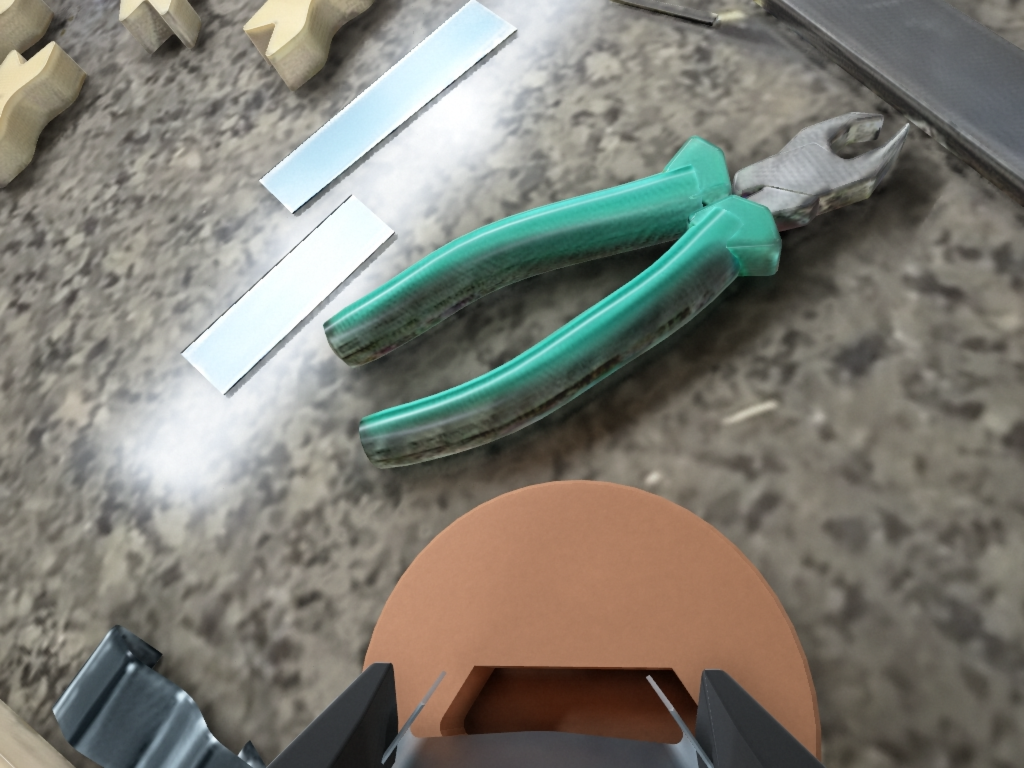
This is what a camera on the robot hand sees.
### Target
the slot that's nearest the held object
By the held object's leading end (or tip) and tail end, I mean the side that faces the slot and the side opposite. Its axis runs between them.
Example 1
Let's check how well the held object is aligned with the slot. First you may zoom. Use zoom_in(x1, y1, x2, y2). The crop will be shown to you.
zoom_in(260, 218, 810, 768)
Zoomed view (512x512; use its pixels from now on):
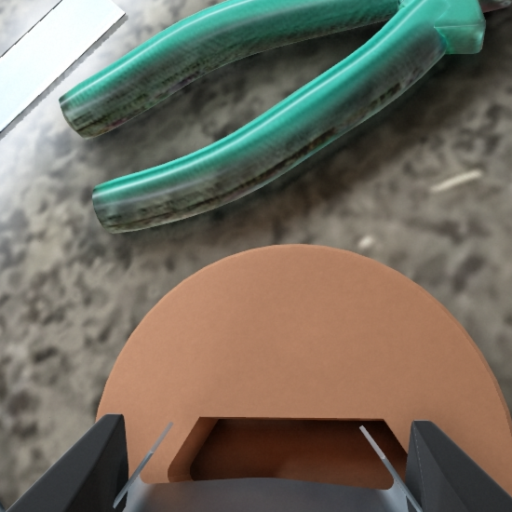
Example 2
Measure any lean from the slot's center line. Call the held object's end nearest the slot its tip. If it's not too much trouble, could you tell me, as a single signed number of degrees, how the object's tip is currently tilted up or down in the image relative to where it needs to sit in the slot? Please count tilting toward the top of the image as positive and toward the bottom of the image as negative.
+11.7°
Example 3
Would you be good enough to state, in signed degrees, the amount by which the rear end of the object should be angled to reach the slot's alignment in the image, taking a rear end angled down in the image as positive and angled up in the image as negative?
-11.7°
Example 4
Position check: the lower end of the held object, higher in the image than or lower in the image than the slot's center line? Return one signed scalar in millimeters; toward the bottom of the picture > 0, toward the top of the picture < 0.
0
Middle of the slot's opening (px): (289, 454)
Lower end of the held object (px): (265, 457)
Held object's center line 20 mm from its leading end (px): (266, 489)
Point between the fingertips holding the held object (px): (266, 448)
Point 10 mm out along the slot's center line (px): (279, 455)
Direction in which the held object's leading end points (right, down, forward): [0.04, 0.20, 0.98]
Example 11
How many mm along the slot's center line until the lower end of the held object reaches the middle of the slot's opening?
Unclear from nearly end-on: probably 0 to 12 mm. A side view would settle it.
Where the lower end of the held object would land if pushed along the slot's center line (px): (274, 456)
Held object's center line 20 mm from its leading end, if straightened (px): (239, 459)
